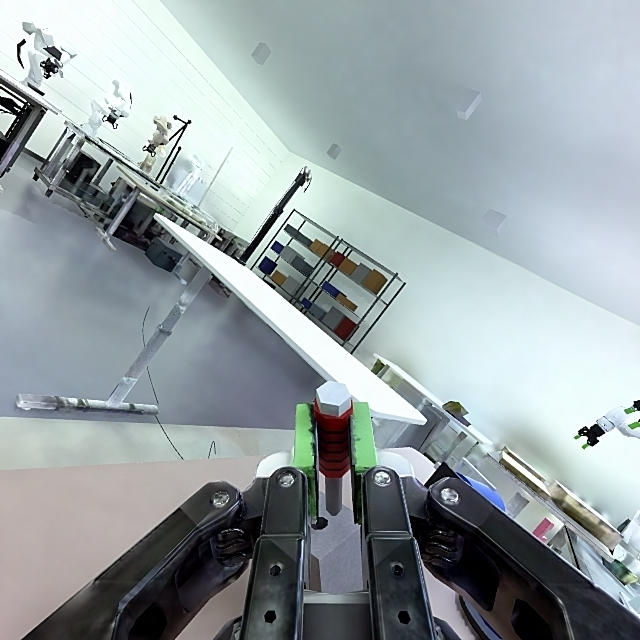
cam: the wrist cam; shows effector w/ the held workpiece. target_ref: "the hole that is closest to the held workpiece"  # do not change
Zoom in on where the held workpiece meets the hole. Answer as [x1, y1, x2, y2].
[270, 450, 390, 570]
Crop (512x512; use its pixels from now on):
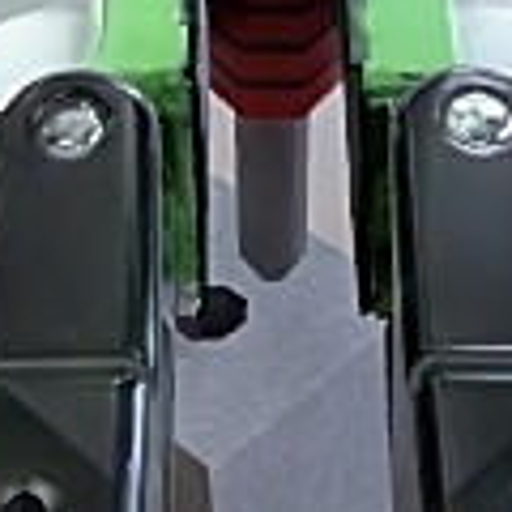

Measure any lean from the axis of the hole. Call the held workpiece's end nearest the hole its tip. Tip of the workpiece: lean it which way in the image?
Right

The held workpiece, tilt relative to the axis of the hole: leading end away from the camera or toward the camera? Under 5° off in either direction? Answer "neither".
Away

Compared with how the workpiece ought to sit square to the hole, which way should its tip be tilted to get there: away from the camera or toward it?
Toward it

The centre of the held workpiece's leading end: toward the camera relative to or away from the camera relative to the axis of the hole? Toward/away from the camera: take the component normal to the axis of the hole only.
Toward

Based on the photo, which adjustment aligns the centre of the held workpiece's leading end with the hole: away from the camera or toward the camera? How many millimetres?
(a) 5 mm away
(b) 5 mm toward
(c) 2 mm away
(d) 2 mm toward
c
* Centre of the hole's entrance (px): (208, 312)
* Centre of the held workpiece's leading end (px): (272, 261)
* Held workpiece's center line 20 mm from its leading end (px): (271, 167)
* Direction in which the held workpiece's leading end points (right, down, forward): [0.02, 0.82, 0.57]
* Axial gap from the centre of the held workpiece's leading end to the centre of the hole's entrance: 8 mm
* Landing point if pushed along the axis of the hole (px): (276, 319)
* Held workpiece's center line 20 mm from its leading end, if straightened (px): (260, 108)
